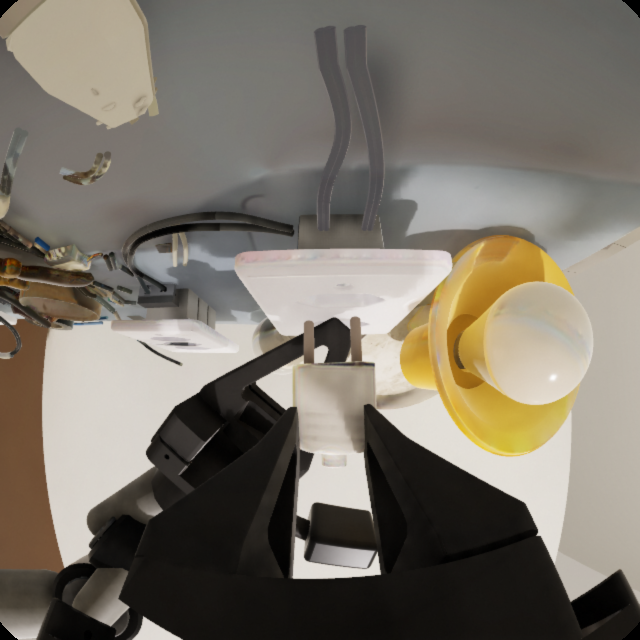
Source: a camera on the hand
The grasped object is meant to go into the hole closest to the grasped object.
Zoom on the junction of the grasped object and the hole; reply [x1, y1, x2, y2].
[210, 240, 450, 480]
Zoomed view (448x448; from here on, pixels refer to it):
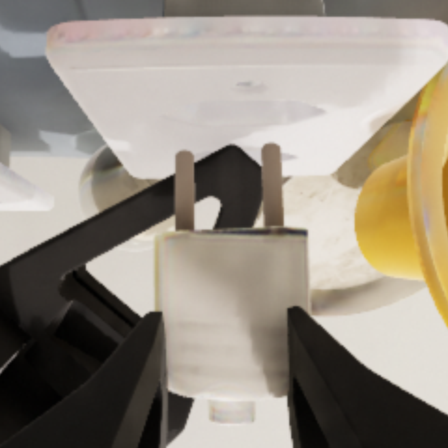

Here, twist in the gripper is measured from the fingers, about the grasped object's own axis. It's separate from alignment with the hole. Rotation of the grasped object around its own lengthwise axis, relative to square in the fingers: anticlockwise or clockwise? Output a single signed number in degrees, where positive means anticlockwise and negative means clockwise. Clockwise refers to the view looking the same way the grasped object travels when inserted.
16

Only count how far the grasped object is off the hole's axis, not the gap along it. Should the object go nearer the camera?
No
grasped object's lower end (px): (226, 147)
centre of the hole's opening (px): (245, 114)
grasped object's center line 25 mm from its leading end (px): (229, 260)
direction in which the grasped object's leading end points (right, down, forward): [-0.01, -0.97, 0.24]
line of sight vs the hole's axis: 73°
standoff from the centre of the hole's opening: 8.4 mm
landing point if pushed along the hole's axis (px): (225, 110)
